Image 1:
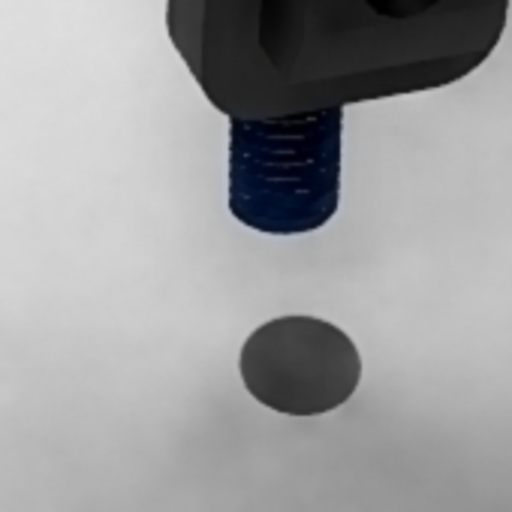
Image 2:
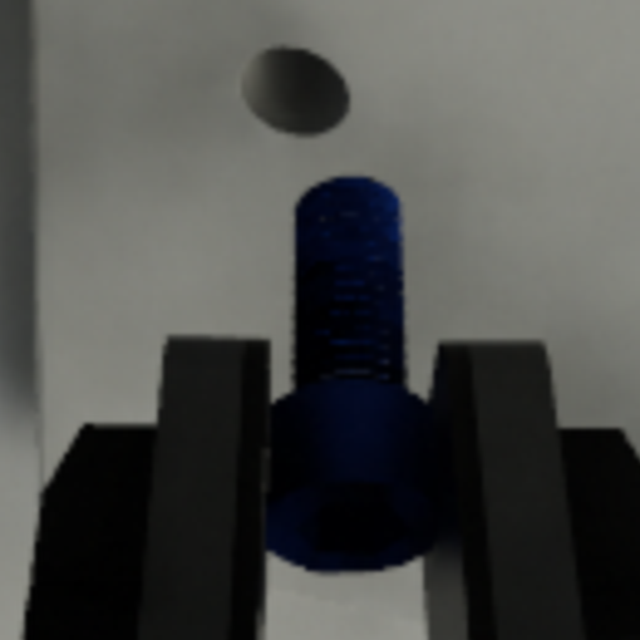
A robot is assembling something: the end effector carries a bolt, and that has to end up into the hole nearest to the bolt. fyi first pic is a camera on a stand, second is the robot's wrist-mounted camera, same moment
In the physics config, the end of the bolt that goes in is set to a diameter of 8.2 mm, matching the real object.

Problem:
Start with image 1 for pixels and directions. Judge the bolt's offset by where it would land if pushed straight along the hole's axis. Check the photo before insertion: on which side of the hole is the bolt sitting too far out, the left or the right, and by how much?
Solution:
The left, 1.5 mm
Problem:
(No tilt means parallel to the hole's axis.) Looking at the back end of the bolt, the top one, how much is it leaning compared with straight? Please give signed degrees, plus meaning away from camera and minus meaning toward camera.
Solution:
+13°
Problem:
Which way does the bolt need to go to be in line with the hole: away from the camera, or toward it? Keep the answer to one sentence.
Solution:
It needs to go toward the camera.
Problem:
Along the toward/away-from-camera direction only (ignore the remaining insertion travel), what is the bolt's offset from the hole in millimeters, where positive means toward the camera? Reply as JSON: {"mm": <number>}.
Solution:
{"mm": -6.8}
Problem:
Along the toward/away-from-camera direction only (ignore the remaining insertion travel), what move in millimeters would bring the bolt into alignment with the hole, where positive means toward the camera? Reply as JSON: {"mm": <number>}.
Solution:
{"mm": 6.8}
